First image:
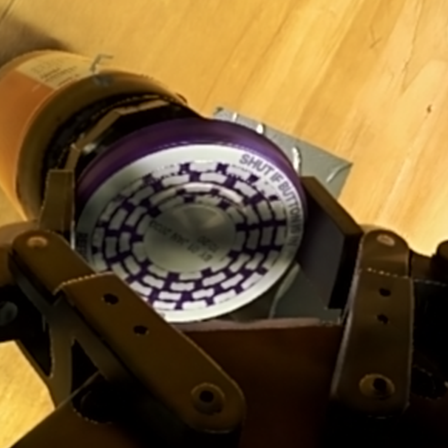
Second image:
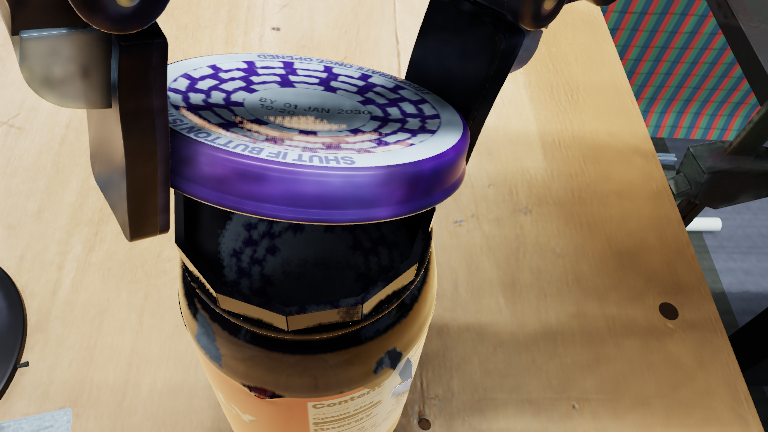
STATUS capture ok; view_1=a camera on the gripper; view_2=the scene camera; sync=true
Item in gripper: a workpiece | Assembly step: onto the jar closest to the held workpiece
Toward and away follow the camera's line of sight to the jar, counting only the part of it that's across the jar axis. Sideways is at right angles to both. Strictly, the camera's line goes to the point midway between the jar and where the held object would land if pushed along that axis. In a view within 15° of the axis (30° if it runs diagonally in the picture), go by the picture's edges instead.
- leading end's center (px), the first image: (186, 222)
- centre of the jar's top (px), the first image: (156, 202)
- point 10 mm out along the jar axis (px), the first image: (171, 212)
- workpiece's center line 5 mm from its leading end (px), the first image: (188, 233)
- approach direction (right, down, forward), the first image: [-0.33, -0.25, 0.91]
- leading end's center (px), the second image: (304, 142)
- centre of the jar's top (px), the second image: (306, 196)
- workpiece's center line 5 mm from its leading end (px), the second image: (307, 119)
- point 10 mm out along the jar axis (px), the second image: (304, 169)
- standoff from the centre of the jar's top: 19 mm
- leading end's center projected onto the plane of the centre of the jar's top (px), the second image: (307, 197)
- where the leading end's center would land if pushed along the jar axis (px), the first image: (155, 201)
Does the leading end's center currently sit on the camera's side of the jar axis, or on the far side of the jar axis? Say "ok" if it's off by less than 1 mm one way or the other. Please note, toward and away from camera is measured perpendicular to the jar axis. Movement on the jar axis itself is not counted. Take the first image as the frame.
ok
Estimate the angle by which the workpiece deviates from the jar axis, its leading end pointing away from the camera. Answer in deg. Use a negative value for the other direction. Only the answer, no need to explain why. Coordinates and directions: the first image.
4
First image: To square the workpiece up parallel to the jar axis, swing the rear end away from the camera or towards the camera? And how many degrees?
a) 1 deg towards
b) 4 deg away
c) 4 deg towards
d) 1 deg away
b
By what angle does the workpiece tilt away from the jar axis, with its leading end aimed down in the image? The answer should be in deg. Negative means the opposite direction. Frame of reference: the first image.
-26
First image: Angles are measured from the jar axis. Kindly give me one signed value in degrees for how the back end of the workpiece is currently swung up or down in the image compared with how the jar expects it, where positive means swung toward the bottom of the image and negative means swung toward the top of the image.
+26°
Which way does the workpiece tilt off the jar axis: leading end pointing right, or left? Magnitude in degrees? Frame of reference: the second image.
left, 8 deg
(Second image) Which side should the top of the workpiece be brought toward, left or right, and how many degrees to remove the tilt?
Left, 8°
